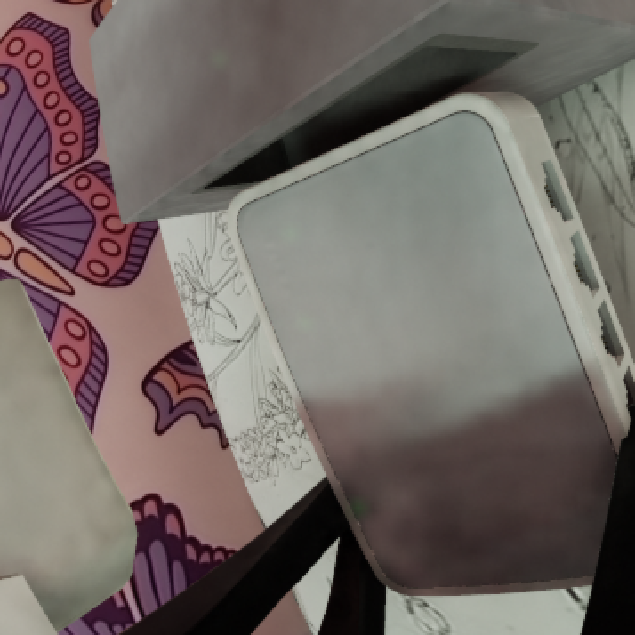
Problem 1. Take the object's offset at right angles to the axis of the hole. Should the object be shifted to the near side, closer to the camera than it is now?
Yes

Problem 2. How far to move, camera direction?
4.8 mm toward the camera.

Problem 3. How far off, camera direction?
4.8 mm too far from the camera.

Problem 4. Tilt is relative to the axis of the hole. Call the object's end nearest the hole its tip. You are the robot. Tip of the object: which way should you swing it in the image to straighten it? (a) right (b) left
a

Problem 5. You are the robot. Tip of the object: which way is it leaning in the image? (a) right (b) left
b

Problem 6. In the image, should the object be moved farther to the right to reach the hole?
No

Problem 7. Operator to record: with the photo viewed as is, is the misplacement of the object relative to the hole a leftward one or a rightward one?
Rightward

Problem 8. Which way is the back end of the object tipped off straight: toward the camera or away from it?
The back end is tipped away from the camera.

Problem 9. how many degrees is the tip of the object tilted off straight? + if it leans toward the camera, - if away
+5°

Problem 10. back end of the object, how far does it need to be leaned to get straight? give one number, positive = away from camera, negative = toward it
-5°
